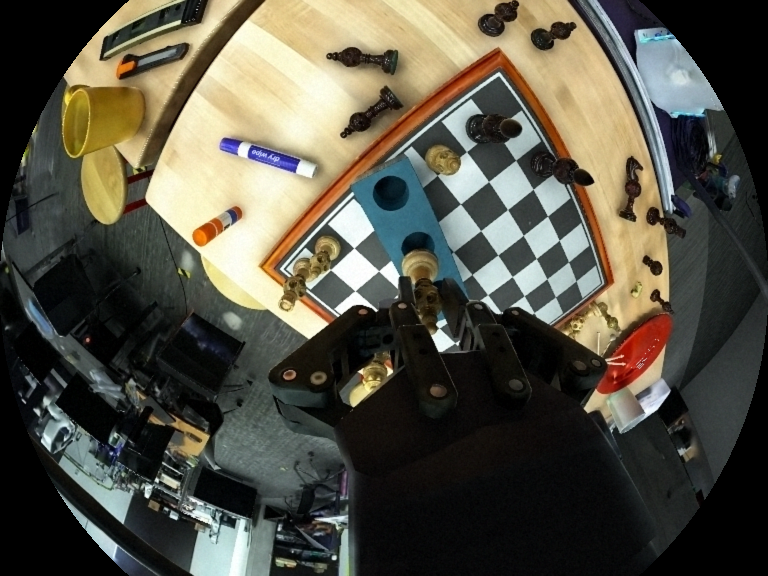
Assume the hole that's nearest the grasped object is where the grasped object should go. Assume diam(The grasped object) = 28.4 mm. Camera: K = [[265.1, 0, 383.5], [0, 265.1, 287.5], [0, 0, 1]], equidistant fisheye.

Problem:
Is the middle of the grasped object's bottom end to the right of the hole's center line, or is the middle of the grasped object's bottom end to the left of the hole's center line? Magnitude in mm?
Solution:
1.8 mm left

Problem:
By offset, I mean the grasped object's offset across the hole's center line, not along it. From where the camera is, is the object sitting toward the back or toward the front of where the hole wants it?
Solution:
front

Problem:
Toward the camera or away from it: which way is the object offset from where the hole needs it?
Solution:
Toward

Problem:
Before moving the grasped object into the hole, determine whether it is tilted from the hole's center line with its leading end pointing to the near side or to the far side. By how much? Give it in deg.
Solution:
6.9 degrees to the near side

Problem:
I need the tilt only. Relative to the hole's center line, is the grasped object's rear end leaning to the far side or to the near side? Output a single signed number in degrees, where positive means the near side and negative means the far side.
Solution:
-6.9

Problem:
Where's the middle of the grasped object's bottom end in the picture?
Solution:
(420, 264)

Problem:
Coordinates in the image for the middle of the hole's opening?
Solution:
(418, 247)

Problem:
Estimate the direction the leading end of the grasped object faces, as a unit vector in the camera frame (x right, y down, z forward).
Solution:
[0.00, -0.63, 0.78]

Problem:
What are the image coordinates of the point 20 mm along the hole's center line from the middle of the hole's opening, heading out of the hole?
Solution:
(420, 257)

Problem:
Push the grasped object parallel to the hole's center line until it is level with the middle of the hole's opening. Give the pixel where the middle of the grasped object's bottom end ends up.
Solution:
(415, 245)

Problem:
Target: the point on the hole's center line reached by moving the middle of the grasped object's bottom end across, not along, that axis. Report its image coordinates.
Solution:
(423, 266)

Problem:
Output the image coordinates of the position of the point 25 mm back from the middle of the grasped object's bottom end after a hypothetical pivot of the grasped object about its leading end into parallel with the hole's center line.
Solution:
(424, 281)
